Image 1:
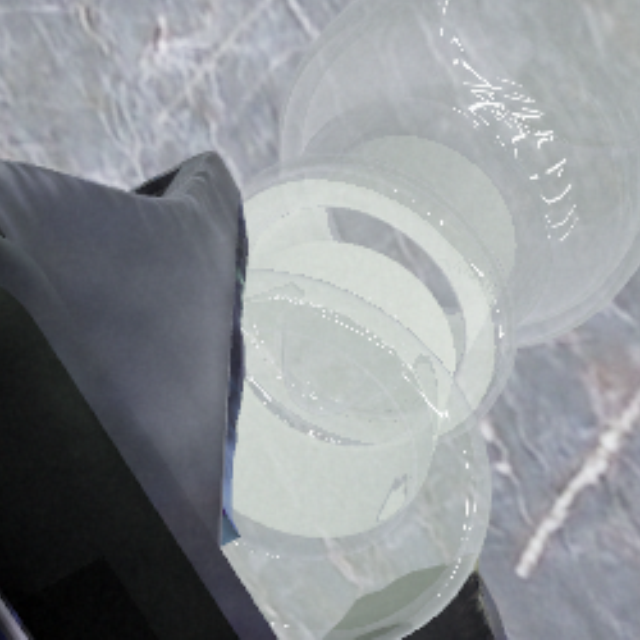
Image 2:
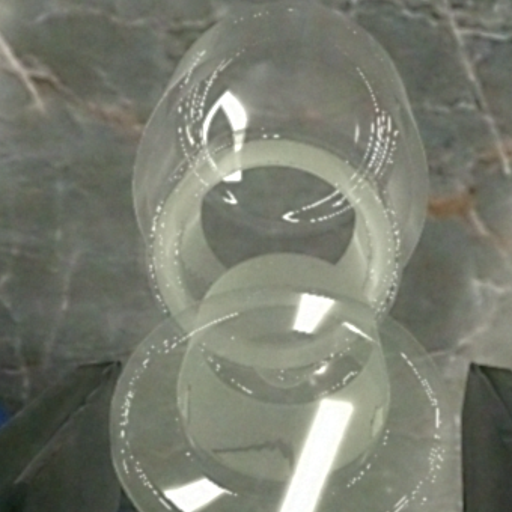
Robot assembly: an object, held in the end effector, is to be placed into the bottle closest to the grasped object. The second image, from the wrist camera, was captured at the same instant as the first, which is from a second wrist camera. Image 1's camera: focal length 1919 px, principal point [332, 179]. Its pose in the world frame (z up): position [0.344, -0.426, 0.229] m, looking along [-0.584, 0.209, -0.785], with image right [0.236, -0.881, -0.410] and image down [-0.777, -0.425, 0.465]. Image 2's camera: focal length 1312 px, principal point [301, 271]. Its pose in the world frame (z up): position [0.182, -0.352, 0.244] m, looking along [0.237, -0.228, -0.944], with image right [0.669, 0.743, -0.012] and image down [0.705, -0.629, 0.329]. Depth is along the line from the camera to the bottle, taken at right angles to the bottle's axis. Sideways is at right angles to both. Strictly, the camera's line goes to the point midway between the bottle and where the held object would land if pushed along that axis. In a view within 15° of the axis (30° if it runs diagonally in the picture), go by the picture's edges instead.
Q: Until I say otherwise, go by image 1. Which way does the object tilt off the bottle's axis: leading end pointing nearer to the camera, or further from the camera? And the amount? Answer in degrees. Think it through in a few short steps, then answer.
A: Leading end at [341, 346]
20 mm back along its center line: [279, 457]
If it were straight, that would be at [248, 468]
The difference has a component of 25.1 px nearer to the camera
At about 8.05 px/mm, that's 25.1 / 8.05 = 3.1 mm
Its rear end leans asin(3.1 / 20) = 9° that way, so its leading end points further from the camera
Final answer: further, 9°

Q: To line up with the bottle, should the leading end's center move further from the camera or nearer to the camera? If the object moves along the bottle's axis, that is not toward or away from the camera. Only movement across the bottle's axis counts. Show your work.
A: Image 1: leading end at [341, 346], bottle at [349, 315]
Image 2: leading end at [286, 331], bottle at [274, 257]
Let g be the gap along the axis, d the offset away from image 1's camera, and s the offset to the right in image 1
s ≈ 1.2 mm
In image 1 it looks 2.8 mm out along the axis: 0.66 g + 0.75 d = 2.8
In image 2 it looks 9.1 mm out along the axis: 0.32 g - 0.8 d + 0.51 s = 9.1
Solving: g = 11.2 mm, d = -6.1 mm
Final answer: further
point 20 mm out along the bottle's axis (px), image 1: [263, 426]
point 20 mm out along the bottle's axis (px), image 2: [269, 311]
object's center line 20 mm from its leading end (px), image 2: [282, 427]
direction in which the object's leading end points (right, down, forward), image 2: [0.01, -0.49, 0.87]
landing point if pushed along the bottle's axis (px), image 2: [287, 300]
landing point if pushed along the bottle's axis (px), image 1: [386, 286]

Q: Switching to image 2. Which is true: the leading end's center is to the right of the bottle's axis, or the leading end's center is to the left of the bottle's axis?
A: right
